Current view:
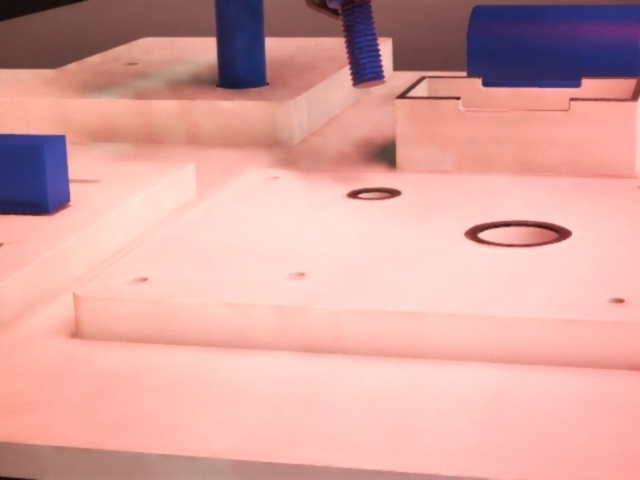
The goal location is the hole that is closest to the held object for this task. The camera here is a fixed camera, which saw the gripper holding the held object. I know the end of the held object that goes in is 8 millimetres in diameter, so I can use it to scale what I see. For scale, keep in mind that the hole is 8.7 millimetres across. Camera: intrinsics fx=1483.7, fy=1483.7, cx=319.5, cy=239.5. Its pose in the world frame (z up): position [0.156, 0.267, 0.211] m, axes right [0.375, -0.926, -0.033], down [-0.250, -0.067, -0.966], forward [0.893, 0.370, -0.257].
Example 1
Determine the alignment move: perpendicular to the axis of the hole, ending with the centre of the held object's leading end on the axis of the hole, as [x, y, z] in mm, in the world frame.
[-2.1, -1.3, 0.0]

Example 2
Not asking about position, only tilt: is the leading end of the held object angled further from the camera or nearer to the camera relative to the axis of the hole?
Nearer

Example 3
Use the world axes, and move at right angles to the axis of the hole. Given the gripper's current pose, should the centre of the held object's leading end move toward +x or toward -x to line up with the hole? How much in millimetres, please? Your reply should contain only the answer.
2.1 mm -x

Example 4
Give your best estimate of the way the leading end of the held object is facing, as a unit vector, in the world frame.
[-0.25, -0.26, -0.93]

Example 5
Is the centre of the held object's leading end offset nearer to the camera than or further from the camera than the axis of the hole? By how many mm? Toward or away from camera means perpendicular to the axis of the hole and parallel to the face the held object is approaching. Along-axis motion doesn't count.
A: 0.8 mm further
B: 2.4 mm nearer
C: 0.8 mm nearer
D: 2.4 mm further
D

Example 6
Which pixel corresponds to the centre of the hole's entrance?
(374,193)

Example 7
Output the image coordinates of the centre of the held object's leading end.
(369,84)

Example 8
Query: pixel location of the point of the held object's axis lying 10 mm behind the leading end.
(361,42)

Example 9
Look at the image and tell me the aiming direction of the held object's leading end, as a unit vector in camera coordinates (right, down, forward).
[0.17, 0.98, -0.08]

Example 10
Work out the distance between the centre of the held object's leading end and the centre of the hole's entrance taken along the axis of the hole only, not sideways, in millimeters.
25.4

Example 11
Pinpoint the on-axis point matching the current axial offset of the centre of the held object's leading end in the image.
(371,86)

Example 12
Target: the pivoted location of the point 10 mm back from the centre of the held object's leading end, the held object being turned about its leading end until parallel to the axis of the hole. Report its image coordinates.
(368,41)

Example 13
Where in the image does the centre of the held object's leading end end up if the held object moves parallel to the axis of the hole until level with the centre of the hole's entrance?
(371,191)
